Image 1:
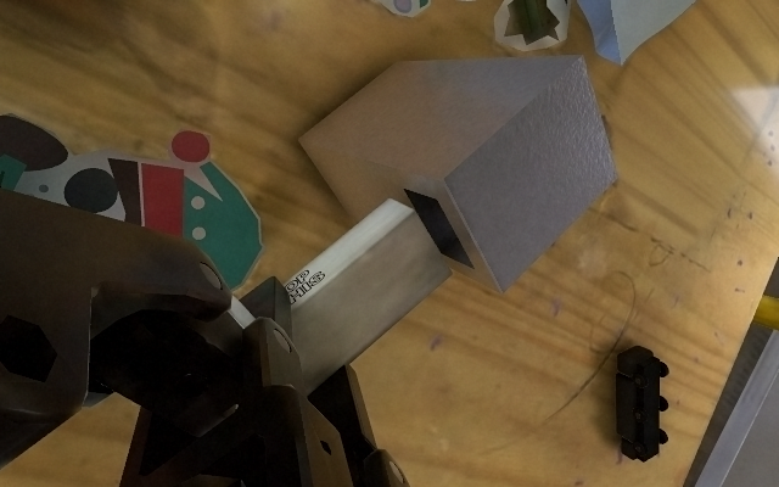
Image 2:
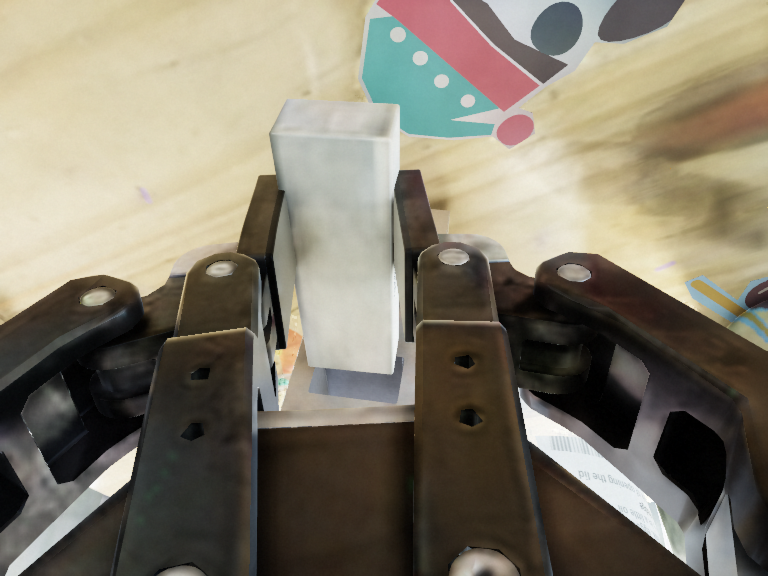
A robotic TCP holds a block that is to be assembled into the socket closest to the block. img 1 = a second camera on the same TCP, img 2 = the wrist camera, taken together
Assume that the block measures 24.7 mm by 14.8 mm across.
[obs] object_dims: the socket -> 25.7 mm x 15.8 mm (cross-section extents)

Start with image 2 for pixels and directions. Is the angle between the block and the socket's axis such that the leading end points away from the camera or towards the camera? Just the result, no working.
towards

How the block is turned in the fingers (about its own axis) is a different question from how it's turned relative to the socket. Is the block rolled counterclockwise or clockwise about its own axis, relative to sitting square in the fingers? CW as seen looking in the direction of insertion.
clockwise

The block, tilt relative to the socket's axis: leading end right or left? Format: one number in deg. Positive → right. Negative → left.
-1

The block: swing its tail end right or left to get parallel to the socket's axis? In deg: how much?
1 degree left

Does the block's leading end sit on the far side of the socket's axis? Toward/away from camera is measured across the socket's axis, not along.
yes

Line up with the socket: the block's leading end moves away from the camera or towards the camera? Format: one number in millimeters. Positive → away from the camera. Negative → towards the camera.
-6.1
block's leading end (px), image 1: [422, 235]
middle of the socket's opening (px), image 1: [439, 229]
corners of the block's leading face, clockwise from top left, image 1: [389, 196], [415, 209], [454, 274], [427, 257]
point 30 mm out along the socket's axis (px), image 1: [358, 303]
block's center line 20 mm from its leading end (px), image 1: [368, 280]
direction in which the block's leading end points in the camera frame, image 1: [0.76, -0.63, 0.18]
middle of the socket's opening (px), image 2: [357, 374]
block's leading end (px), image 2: [354, 351]
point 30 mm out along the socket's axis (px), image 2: [350, 310]
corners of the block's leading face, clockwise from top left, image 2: [318, 328], [399, 336], [393, 375], [307, 367]
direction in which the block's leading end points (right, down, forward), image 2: [0.01, 0.71, 0.71]
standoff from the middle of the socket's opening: 3.1 mm
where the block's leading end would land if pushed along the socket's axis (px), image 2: [355, 357]
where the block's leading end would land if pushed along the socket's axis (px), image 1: [429, 228]
